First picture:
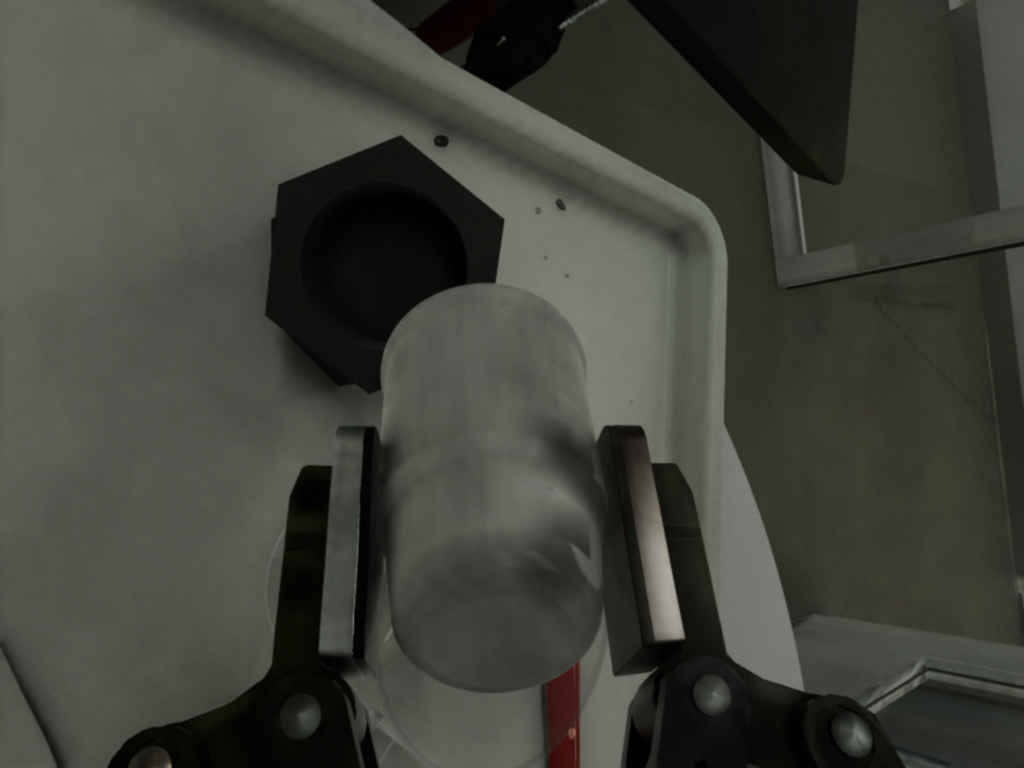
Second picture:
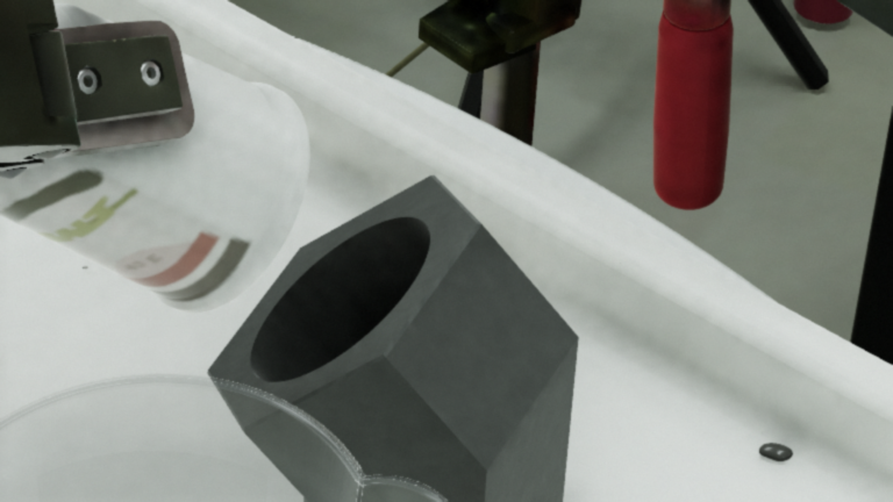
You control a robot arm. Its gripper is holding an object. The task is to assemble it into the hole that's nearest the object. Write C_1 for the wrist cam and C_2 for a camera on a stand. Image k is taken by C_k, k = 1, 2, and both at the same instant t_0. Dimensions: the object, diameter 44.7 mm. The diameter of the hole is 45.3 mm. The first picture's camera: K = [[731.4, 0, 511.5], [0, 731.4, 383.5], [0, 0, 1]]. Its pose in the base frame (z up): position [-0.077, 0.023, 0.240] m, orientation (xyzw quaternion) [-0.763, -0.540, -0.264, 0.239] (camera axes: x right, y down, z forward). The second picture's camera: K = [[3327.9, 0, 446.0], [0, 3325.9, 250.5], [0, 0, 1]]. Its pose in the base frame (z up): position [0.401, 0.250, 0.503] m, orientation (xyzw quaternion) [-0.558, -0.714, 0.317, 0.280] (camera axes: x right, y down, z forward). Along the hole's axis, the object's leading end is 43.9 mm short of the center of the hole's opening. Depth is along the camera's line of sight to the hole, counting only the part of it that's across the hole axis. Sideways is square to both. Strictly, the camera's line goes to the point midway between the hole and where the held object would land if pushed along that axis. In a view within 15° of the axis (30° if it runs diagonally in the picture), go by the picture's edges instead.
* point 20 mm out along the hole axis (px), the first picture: (373, 265)
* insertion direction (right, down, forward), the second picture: [0.60, 0.69, 0.39]
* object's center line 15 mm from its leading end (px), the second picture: (168, 171)
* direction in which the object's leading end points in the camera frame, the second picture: [0.71, 0.34, 0.62]
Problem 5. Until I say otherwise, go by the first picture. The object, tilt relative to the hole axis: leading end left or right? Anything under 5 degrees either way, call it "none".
none
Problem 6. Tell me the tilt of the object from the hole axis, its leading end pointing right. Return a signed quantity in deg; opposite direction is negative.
-1
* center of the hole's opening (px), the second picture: (339, 298)
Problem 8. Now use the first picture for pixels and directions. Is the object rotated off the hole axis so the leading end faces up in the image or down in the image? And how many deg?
25 degrees up
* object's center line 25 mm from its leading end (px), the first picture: (488, 442)
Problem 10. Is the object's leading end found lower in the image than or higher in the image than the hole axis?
lower
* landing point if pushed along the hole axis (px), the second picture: (376, 363)
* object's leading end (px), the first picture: (484, 374)
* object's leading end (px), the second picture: (230, 200)
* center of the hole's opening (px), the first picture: (384, 267)
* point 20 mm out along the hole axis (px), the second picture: (277, 228)
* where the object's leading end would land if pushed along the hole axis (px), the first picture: (483, 354)
